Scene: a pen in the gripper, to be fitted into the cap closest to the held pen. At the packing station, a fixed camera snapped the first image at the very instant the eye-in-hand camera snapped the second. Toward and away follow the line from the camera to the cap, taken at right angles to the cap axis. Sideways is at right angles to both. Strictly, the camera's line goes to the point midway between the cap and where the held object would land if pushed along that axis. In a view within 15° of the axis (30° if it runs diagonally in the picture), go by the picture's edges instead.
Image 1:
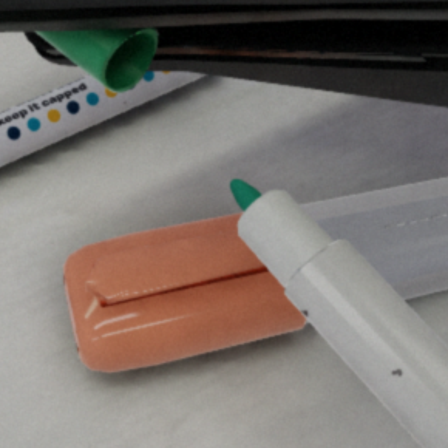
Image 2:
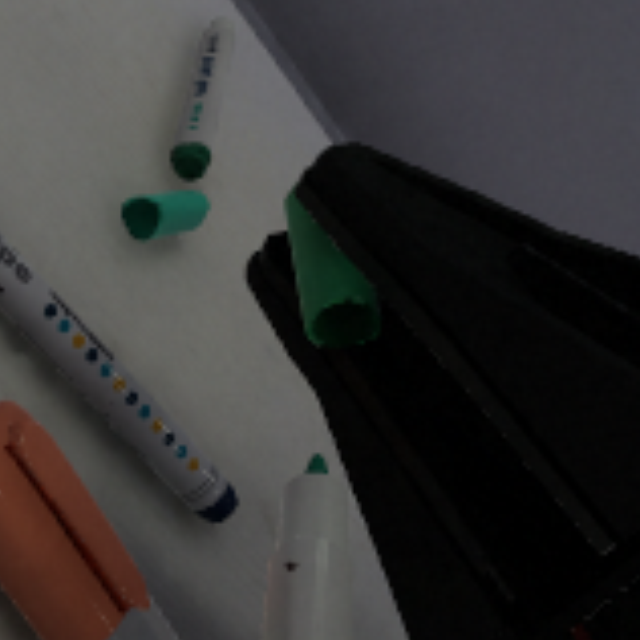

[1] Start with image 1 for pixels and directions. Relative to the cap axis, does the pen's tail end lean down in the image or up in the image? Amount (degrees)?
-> 9° down

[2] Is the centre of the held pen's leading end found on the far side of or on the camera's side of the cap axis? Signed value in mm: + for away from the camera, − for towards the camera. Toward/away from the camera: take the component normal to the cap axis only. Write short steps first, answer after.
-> Image 1: leading end at [232, 180], cap at [130, 61]
Image 2: leading end at [317, 455], cap at [344, 324]
Let g be the gap along the axis, d the offset away from image 1's camera, and s the offset downward in image 1
s ≈ 4.7 mm
In image 1 it looks 22.5 mm out along the axis: 0.84 g + 0.54 d - 0.01 s = 22.5
In image 2 it looks -7.4 mm across the axis (right is positive): -0.61 d - 0.79 s = -7.4
Solving: g = 23.0 mm, d = 6.0 mm
Final answer: 6.0

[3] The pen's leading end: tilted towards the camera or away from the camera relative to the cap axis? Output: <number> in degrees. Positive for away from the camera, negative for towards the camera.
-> -5
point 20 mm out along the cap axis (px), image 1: [223, 132]
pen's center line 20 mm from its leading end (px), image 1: [321, 277]
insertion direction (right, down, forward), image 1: [-0.74, -0.53, 0.41]
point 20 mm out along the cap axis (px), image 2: [363, 423]
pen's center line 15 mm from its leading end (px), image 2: [312, 540]
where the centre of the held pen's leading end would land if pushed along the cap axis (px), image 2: [299, 340]
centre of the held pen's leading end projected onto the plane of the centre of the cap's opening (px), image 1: [127, 98]

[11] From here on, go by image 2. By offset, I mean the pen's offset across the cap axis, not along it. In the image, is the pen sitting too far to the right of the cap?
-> No
